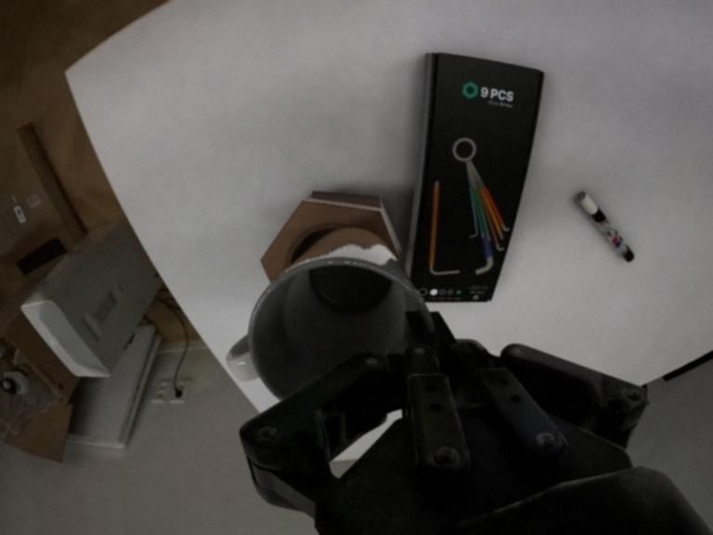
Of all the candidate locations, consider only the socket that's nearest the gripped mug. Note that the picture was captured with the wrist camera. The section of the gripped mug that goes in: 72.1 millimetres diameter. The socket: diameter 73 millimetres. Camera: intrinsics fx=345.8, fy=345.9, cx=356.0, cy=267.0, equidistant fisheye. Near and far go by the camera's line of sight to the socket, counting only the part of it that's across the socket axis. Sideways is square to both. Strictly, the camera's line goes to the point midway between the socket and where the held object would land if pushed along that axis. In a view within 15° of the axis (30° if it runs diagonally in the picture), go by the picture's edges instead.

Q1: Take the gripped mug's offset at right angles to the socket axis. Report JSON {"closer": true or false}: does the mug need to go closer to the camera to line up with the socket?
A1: {"closer": false}
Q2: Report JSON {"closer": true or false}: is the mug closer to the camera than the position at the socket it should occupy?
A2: {"closer": true}
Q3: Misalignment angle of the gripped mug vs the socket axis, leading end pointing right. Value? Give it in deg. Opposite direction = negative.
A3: -4
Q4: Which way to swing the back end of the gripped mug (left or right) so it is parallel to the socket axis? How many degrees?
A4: 4° left
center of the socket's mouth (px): (332, 272)
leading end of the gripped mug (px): (351, 271)
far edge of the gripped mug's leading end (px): (332, 308)
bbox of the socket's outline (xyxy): [290, 228, 376, 312]
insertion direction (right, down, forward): [0.09, -0.25, 0.96]
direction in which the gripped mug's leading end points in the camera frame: [0.02, -0.26, 0.96]
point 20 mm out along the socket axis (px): (328, 278)
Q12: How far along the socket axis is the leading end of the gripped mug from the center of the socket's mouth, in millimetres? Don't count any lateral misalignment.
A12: Hard to tell from this far: about 0 to 22 mm. A closer look would settle it.
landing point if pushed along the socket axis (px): (353, 267)
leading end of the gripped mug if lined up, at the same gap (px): (329, 276)
